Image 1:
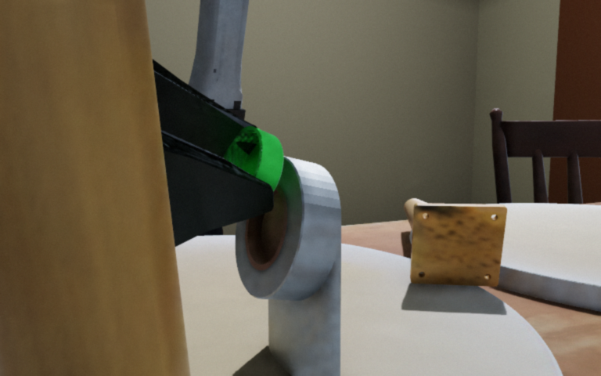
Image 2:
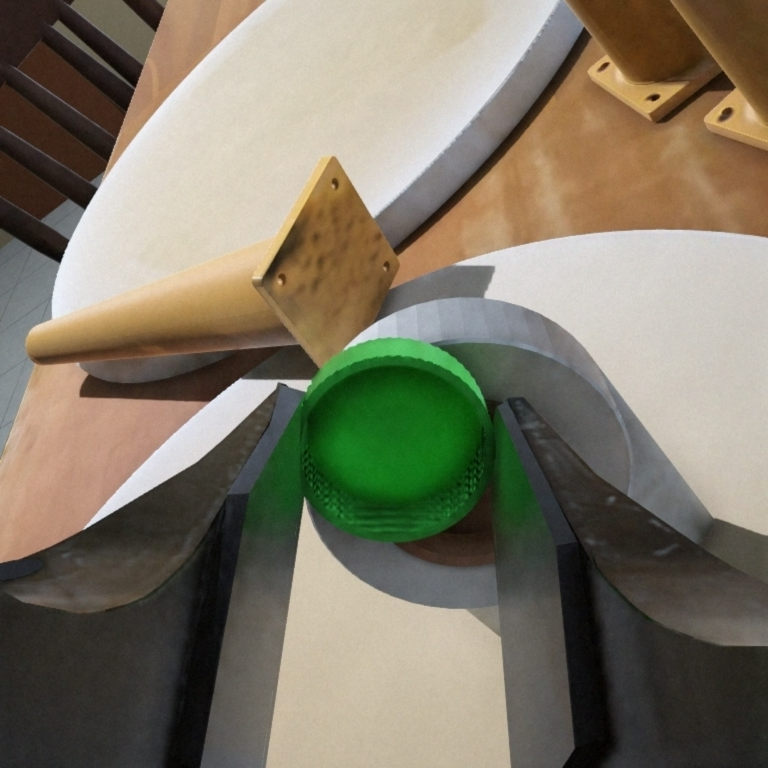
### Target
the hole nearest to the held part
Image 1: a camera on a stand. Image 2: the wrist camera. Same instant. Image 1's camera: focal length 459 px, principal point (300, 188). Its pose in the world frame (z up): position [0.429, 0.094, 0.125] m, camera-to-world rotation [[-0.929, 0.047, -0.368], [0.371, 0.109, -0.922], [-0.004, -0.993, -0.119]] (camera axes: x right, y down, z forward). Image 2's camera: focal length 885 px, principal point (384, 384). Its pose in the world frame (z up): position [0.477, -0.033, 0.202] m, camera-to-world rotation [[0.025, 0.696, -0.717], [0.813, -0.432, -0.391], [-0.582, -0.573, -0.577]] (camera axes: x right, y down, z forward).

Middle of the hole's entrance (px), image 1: (264, 225)
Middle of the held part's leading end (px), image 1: (262, 172)
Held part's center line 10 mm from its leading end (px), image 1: (242, 165)
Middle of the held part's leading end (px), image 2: (392, 423)
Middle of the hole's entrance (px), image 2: (467, 487)
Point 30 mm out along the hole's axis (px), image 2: (483, 597)
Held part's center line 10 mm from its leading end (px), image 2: (393, 448)
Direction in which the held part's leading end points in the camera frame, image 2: [0.00, -0.36, 0.93]
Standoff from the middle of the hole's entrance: 5.4 mm
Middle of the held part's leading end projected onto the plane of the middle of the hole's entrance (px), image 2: (392, 407)
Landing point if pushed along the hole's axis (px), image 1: (273, 174)

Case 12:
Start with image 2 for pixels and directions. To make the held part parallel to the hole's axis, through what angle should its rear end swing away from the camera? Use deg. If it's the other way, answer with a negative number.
8

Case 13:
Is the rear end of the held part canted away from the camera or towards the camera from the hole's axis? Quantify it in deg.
8° towards

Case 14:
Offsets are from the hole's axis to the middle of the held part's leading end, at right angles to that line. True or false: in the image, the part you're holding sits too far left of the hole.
True

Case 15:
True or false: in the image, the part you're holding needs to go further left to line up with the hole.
False

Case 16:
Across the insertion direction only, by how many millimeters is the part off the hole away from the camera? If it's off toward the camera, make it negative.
-18.6 mm

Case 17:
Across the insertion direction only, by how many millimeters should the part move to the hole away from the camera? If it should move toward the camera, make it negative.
+18.6 mm

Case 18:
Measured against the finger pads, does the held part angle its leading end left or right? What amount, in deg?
1° left

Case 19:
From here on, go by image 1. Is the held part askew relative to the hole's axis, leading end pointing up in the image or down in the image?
Down

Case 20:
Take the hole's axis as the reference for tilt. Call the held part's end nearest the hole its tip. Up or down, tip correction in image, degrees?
Up 6°
